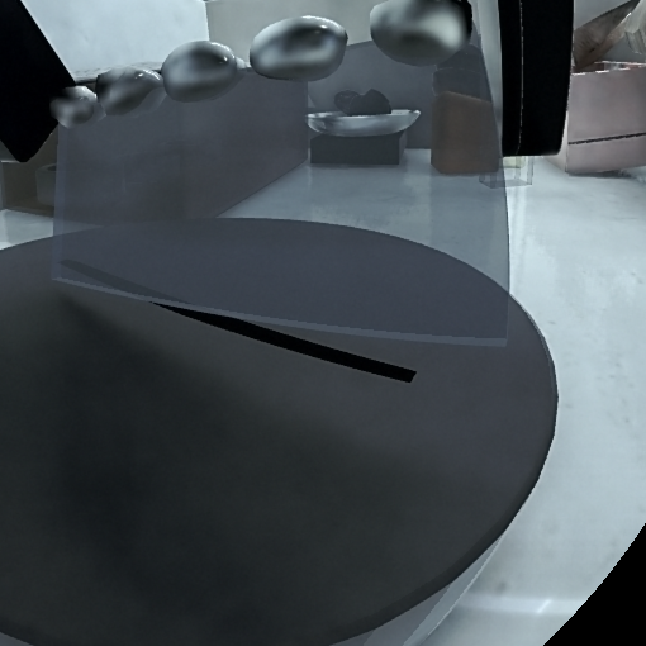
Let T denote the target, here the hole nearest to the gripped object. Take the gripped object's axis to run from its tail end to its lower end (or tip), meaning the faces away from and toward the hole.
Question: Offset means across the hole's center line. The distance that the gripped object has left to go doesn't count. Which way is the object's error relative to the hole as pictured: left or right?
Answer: Right
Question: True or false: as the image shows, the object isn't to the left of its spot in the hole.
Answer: True
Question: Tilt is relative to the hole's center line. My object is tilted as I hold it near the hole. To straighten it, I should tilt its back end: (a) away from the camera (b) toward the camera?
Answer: b
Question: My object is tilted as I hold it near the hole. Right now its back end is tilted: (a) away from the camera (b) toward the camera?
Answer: a
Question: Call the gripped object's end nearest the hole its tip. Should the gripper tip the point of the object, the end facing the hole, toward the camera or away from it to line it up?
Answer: Away from it
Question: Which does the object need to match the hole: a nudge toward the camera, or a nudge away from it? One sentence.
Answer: It needs a nudge away from the camera.
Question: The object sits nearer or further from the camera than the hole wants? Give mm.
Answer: Nearer, 14.4 mm.
